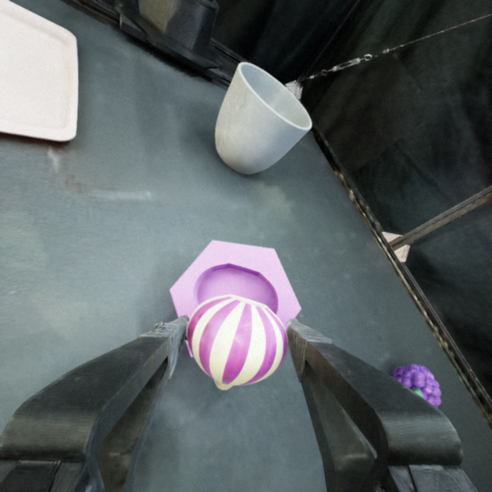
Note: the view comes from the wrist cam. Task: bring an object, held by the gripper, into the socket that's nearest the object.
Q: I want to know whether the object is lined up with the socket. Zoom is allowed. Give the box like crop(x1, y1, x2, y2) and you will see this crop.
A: crop(80, 150, 370, 440)
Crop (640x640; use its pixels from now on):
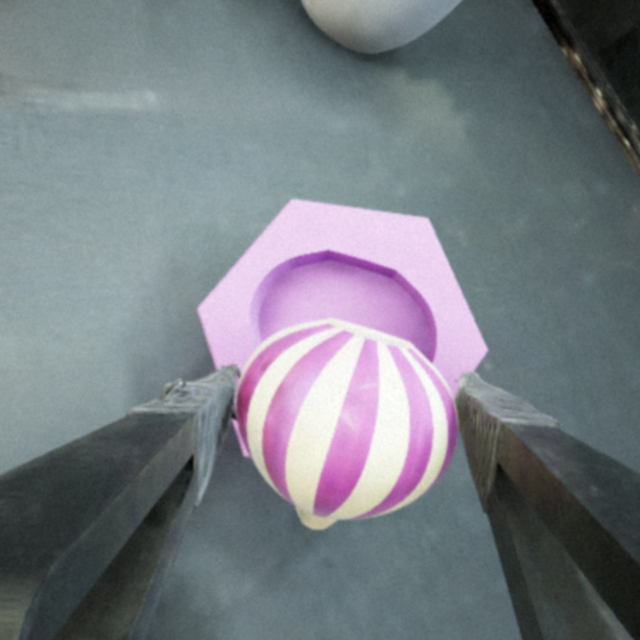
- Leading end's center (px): (345, 410)
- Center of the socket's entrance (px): (341, 329)
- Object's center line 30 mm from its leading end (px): (349, 452)
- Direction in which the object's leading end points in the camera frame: [-0.06, 0.09, 0.99]
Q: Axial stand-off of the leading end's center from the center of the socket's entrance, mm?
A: Hard to tell from nearly end-on: about 26 to 45 mm. A side view would settle it.
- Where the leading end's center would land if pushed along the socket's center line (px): (346, 402)
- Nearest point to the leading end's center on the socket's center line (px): (340, 322)
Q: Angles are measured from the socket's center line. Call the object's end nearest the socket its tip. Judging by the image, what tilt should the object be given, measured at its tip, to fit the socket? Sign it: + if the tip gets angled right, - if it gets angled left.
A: 2.1°
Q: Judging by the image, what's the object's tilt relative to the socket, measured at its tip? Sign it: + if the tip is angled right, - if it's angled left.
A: -2.1°
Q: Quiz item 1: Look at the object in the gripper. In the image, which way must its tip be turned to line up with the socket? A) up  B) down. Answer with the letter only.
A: B
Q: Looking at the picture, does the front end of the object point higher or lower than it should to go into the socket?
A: higher
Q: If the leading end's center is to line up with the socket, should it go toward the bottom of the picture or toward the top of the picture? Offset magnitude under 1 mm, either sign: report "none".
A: Up
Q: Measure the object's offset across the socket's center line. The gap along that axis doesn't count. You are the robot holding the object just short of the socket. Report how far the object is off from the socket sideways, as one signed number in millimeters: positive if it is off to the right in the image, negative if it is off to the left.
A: +1.8 mm
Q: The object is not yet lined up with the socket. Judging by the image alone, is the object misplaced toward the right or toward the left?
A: Toward the right
